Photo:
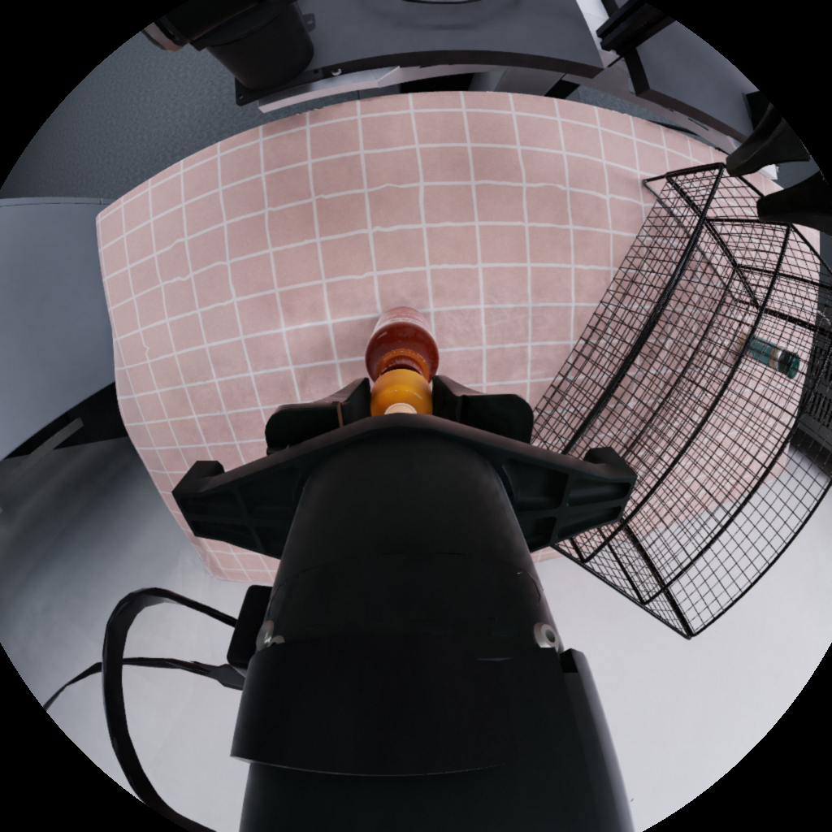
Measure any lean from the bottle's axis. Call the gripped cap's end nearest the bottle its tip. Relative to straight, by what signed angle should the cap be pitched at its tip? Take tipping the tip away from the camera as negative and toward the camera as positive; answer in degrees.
-3°
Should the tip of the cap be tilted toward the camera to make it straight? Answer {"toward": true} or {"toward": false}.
{"toward": false}
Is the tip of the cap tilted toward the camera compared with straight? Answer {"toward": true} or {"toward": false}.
{"toward": true}
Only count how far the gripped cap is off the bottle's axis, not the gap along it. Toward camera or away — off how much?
4.5 mm away from the camera.
